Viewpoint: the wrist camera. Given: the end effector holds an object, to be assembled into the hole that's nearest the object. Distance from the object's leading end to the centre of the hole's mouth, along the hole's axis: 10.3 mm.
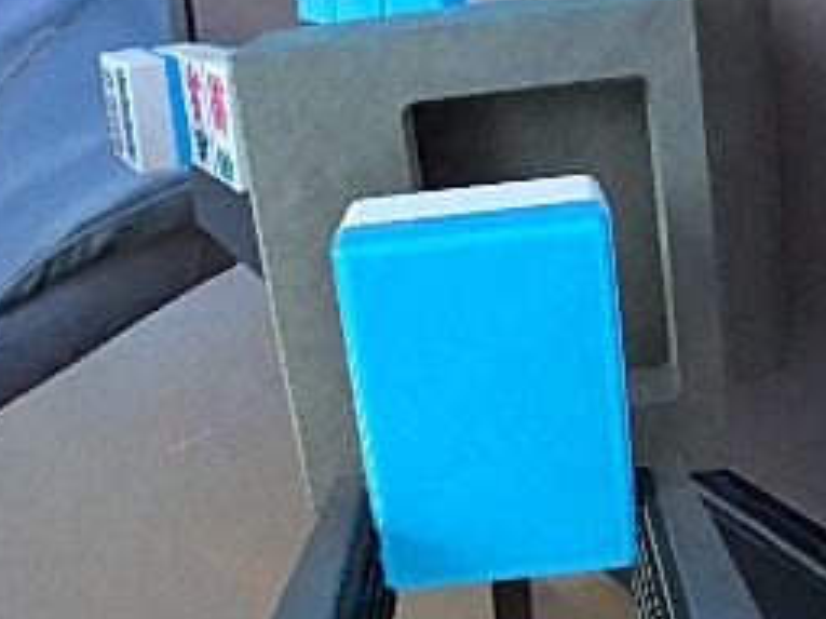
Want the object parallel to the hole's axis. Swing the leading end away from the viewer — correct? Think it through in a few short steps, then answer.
If it were straight, the object would be seen about 21° from end-on
It's seen about 19° from end-on
Its back end leans 21 - 19 = 2° toward the viewer, so its leading end points away from the viewer
=> No

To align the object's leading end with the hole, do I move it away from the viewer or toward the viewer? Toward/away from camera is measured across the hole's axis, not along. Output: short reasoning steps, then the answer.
Leading end at [491, 353], hole at [545, 256]
Gap along the axis ≈ 10.3 mm
Pushed straight in, it lands at [492, 330]
Its miss has a component of 74.9 px away from the viewer
Scale that way ≈ 6.13 px/mm
Offset = 74.9 / 6.13 = 12.2 mm
=> Toward

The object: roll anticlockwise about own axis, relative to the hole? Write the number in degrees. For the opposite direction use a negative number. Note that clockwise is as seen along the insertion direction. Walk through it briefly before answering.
Across its leading end, its midline runs from [370, 366] to [612, 340]
Matched to the hole, that would run from [370, 368] to [612, 339]
So it's rolled about 1° clockwise
=> -1

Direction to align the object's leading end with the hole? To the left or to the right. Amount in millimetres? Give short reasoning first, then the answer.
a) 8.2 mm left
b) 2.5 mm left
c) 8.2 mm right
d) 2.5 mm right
Leading end at [491, 353], hole at [545, 256]
Gap along the axis ≈ 10.3 mm
Pushed straight in, it lands at [492, 330]
Its miss has a component of 52.9 px to the left
Scale that way ≈ 6.44 px/mm
Offset = 52.9 / 6.44 = 8.2 mm
=> c

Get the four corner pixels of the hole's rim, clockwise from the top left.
[399, 103], [651, 73], [681, 399], [447, 425]

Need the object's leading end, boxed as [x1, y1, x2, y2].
[345, 171, 625, 519]

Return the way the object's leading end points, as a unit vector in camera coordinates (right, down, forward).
[0.03, -0.29, 0.96]
